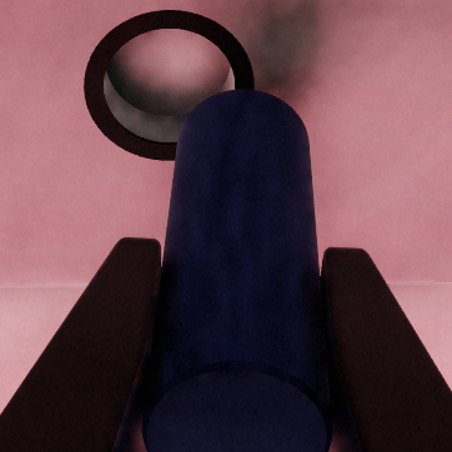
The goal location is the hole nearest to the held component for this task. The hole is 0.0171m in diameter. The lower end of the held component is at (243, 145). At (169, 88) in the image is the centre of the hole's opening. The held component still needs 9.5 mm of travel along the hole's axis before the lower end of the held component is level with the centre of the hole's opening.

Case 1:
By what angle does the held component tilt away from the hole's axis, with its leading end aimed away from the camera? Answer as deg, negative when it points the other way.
0.6

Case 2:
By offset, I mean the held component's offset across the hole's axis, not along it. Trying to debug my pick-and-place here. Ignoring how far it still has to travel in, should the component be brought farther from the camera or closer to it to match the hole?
Closer

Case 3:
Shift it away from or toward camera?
Toward

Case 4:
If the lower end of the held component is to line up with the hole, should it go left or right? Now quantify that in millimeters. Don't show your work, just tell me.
Left, 8.7 mm

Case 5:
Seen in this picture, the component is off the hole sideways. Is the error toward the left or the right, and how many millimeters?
Toward the right, 8.7 mm

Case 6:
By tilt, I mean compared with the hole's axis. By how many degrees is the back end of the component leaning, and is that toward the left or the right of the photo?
5.1°, toward the left.

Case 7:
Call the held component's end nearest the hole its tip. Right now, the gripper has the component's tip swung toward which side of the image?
Right
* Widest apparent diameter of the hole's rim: 132 px
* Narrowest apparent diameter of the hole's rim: 116 px
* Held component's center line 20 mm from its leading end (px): (241, 239)
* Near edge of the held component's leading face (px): (238, 87)
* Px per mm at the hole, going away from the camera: 6.8
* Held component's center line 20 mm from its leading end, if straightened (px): (257, 239)
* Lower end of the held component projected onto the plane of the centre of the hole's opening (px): (237, 108)
